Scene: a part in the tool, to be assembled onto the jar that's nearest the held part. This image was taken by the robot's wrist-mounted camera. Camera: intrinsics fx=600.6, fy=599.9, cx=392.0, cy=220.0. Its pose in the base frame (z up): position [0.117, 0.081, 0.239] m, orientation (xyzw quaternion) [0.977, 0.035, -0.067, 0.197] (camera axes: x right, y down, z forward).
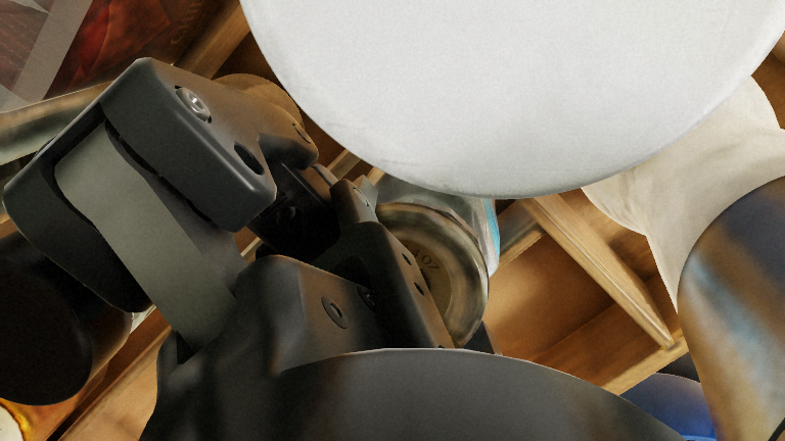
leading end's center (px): [401, 283]
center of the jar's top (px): [412, 270]
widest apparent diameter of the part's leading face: 173 px
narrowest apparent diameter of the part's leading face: 155 px
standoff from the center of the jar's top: 8.9 mm
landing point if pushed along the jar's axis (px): [405, 269]
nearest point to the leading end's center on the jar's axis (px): [409, 284]
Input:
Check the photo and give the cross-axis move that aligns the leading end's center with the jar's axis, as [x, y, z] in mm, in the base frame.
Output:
[2.1, -0.2, 0.0]
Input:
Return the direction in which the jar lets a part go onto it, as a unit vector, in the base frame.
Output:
[0.00, 0.00, -1.00]
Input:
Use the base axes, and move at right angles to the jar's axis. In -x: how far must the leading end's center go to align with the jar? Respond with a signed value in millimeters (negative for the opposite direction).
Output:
-2.1
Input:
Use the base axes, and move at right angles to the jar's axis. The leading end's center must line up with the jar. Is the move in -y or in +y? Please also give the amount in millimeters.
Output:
0.2 mm -y
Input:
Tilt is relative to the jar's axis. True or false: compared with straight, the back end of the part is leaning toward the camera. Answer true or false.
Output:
true
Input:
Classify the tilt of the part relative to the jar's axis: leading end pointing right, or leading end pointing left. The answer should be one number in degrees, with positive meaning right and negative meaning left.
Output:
0
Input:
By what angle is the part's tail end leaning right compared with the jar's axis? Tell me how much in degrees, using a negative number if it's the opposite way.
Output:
0
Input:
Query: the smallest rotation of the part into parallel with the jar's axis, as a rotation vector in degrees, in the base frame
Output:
[3, -1, 0]
